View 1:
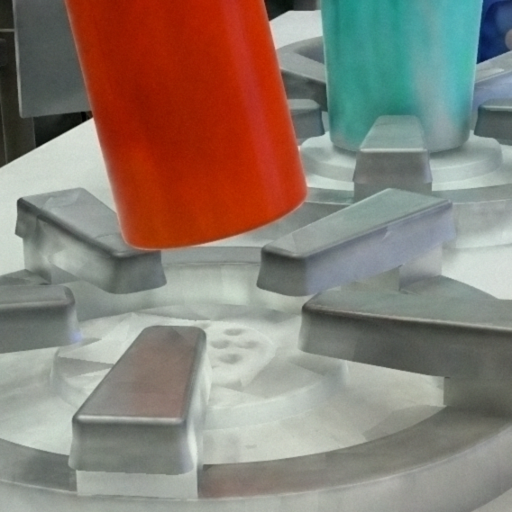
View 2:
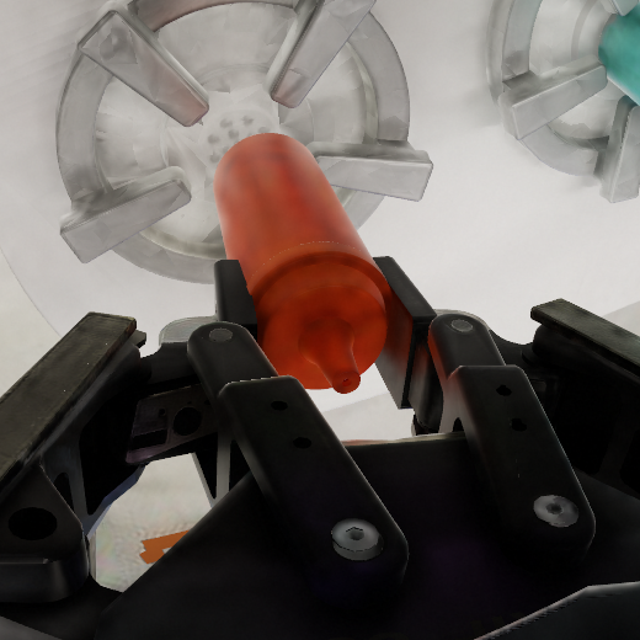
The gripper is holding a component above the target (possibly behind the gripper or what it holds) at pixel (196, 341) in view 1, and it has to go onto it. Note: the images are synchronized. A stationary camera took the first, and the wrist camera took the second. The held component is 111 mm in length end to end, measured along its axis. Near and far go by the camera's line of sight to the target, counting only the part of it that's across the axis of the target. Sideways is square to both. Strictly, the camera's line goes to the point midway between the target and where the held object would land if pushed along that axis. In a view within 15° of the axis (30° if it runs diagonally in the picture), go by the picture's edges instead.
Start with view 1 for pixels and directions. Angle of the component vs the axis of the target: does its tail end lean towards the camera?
No
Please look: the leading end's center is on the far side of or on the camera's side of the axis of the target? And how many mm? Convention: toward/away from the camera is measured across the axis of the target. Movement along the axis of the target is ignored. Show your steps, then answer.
View 1: leading end at x=216, y=219, target at x=196, y=341
View 2: leading end at x=266, y=183, target at x=241, y=144
Let g be the gap along the axis, d the offset away from view 1's camera, and s the offset to the right in view 1
s ≈ 4.4 mm
In view 1 it looks 23.0 mm out along the axis: 0.94 g + 0.35 d = 23.0
In view 2 it looks 3.0 mm across the axis (right is positive): 0.97 d + 0.23 s = 3.0
Solving: g = 23.7 mm, d = 2.0 mm
=> 2.0 mm to the far side
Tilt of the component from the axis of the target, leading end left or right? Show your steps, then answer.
Leading end at x=216, y=219
30 mm back along its center line: x=176, y=66
If it were straight, that would be at x=212, y=61
The difference has a component of 35.8 px left
At about 5.48 px/mm, that's 35.8 / 5.48 = 6.5 mm
Its tail end leans asin(6.5 / 30) = 13° that way, so its leading end points right
=> Right
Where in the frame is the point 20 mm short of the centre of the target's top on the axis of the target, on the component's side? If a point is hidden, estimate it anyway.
x=193, y=242
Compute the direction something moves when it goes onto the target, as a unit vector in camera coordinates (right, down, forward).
[0.06, 0.95, 0.31]
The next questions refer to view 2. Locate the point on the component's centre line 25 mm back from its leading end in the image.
x=278, y=211
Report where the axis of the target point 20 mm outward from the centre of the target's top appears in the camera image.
x=252, y=172
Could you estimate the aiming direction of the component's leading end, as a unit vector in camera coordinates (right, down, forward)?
[-0.03, -0.38, 0.93]
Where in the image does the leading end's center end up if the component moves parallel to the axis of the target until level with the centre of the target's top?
x=252, y=149
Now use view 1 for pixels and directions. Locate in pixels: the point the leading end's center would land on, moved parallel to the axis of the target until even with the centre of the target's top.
x=219, y=337
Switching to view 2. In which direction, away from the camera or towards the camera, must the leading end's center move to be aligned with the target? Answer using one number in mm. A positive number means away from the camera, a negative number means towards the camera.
-3.9
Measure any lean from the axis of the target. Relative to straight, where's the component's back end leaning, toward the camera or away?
It's leaning toward the camera.
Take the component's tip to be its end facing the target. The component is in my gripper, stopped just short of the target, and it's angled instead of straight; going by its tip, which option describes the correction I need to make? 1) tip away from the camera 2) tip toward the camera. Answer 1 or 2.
2
